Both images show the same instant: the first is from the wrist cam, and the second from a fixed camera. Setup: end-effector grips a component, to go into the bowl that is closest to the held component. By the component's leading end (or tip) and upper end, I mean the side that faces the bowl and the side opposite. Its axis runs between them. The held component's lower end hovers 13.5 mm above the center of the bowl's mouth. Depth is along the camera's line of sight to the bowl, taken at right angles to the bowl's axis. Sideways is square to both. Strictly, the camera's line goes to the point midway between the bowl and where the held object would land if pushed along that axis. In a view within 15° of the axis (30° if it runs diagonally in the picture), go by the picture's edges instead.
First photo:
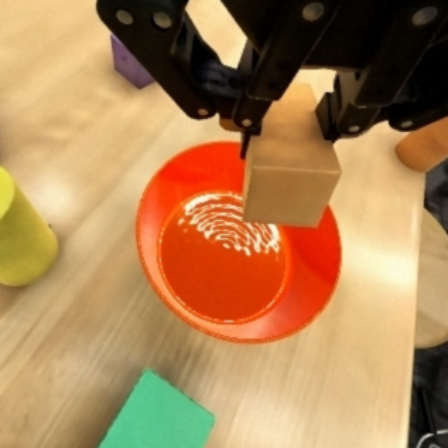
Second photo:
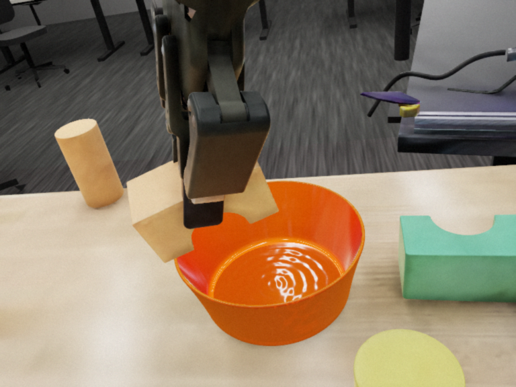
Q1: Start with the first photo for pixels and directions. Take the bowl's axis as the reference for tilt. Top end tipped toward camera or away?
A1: away
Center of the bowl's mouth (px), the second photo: [267, 233]
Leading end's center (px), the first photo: [273, 173]
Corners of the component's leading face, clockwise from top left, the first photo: [241, 132], [296, 136], [316, 228], [242, 223]
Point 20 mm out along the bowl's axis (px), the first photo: [253, 207]
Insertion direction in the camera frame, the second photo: [0.15, 0.82, 0.56]
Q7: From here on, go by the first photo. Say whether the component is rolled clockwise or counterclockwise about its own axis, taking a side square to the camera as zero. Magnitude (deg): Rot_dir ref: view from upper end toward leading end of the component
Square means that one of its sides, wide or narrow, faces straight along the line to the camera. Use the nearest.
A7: 14° counterclockwise
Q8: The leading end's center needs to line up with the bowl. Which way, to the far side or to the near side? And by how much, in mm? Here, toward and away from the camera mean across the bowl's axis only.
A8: 31.7 mm to the near side
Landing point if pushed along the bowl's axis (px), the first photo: [265, 184]
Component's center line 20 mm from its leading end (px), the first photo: [279, 147]
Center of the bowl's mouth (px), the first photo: [243, 223]
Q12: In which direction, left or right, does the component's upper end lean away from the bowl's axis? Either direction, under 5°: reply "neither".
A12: Left
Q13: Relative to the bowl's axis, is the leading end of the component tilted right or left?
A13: Right
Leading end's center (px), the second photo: [215, 216]
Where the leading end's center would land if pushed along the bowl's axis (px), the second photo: [219, 233]
